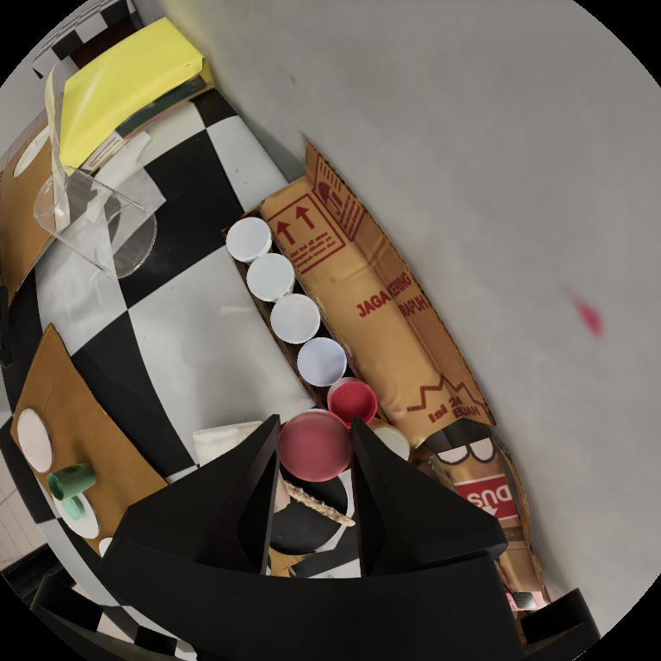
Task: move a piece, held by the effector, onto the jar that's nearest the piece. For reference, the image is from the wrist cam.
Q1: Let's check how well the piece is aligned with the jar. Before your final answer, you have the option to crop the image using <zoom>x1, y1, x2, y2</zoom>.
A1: <zoom>210, 320, 420, 530</zoom>
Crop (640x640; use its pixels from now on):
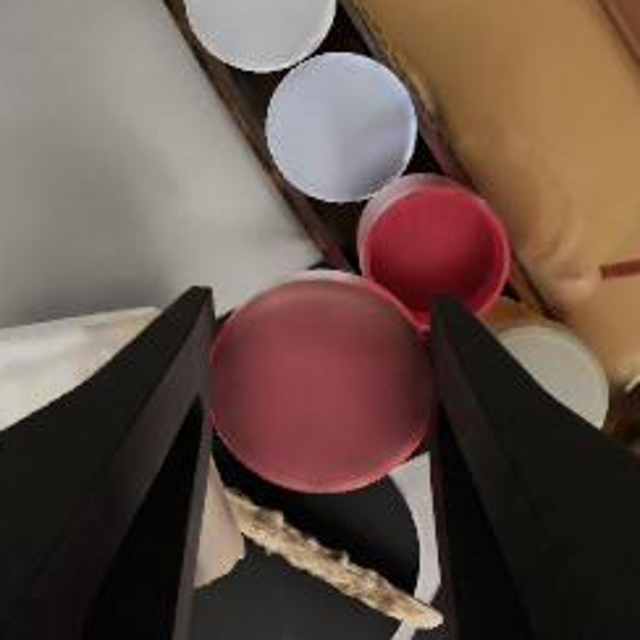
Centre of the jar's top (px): [437, 260]
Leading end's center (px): [322, 373]
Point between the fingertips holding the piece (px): [322, 325]
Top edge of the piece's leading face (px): [321, 269]
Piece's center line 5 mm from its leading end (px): [321, 383]
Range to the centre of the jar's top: 14.7 cm
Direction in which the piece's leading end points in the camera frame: [-0.03, 0.14, 0.99]

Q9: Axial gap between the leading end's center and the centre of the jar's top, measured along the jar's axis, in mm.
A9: Unclear from nearly end-on: about 17 to 33 mm. A side view would help.
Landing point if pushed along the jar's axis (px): [324, 330]
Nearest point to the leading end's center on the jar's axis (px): [457, 289]

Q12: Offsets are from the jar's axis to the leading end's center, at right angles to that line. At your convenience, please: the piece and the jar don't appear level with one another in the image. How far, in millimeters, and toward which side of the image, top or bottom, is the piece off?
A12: Toward the bottom, 12.1 mm

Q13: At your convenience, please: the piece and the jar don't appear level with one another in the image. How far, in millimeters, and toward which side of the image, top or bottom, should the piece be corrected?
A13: Toward the top, 12.1 mm
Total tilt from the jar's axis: 2 degrees
